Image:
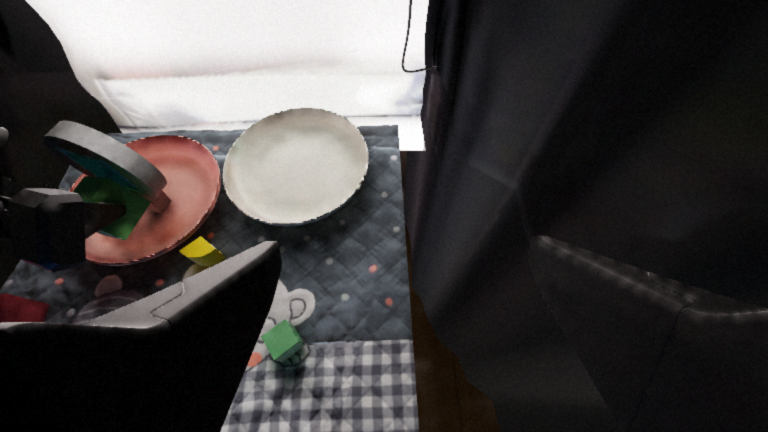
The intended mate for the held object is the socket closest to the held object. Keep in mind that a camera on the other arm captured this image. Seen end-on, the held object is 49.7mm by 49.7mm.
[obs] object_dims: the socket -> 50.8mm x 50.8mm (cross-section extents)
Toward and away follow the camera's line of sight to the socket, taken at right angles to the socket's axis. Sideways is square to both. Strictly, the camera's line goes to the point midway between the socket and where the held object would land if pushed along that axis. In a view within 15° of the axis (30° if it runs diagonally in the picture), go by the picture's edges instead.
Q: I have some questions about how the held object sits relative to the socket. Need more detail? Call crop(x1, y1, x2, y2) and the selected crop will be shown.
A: crop(20, 80, 190, 250)
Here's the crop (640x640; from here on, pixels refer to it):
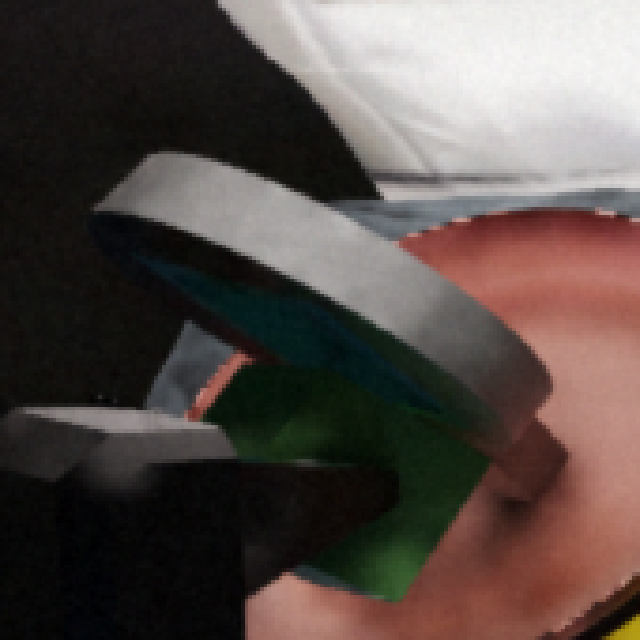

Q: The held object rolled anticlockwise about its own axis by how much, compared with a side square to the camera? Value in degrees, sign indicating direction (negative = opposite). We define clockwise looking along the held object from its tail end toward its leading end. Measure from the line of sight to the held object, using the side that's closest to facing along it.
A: -22

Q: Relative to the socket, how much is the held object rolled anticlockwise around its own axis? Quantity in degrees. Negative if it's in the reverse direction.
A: 20

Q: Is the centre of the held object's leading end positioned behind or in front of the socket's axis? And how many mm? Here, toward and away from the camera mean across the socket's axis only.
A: Hard to tell from this view: probably between 2.0 mm behind and 21.0 mm behind. I'd look again from closer, or from another side.

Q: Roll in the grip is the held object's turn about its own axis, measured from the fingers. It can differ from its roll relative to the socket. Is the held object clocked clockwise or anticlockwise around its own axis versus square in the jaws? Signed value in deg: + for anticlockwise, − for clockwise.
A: 10

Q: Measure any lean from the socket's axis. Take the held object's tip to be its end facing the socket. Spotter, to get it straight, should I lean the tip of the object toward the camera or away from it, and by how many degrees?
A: Away from the camera, 2°

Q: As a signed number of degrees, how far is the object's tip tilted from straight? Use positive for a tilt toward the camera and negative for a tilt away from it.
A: +2°

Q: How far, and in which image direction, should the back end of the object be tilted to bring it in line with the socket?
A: 3° to the left

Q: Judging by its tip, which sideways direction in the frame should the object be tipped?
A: Right

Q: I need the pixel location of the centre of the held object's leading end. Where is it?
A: (372, 411)

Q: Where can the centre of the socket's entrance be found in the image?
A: (313, 348)

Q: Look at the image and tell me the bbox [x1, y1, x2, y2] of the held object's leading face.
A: [242, 361, 495, 459]

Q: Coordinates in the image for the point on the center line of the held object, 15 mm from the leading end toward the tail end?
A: (341, 454)

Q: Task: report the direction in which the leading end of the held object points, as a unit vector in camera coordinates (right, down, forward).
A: [0.29, -0.87, 0.39]

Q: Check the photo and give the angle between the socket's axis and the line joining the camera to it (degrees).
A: 77°

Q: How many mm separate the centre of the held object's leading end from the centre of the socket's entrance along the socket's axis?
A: 6.9 mm

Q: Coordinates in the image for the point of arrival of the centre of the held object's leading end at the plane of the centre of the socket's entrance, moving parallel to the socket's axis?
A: (387, 393)
